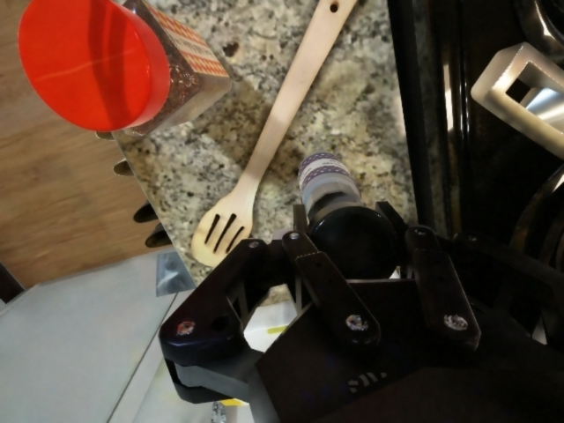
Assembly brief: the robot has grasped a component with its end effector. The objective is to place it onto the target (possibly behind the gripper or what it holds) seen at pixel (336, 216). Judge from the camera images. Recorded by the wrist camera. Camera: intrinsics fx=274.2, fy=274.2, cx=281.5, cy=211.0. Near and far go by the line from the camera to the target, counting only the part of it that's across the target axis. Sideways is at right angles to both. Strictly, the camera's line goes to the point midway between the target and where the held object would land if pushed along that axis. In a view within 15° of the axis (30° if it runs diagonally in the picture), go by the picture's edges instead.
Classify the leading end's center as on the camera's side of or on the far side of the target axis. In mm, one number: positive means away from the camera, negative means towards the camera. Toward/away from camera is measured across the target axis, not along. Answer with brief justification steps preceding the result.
Leading end at (344, 240), target at (336, 216)
Gap along the axis ≈ 36.4 mm
Pushed straight on, it lands at (334, 213)
Its miss has a component of 3.6 px towards the camera
Scale that way ≈ 1.31 px/mm
Offset = 3.6 / 1.31 = 2.7 mm
Answer: -2.7
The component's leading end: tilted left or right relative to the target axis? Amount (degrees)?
left, 6 deg
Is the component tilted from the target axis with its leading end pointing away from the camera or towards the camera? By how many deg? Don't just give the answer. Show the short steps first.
Leading end at (344, 240)
20 mm back along its center line: (352, 251)
If it were straight, that would be at (352, 261)
The difference has a component of 8.3 px towards the camera
At about 1.71 px/mm, that's 8.3 / 1.71 = 4.9 mm
Its rear end leans asin(4.9 / 20) = 14° that way, so its leading end points away from the camera
Answer: away, 14 deg
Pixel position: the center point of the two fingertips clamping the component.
(338, 216)
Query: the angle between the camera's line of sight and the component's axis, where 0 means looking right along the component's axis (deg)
19 deg
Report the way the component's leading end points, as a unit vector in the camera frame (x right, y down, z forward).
[0.02, -0.16, 0.99]
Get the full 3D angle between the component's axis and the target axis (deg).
15 deg
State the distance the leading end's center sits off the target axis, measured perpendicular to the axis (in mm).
2.8 mm
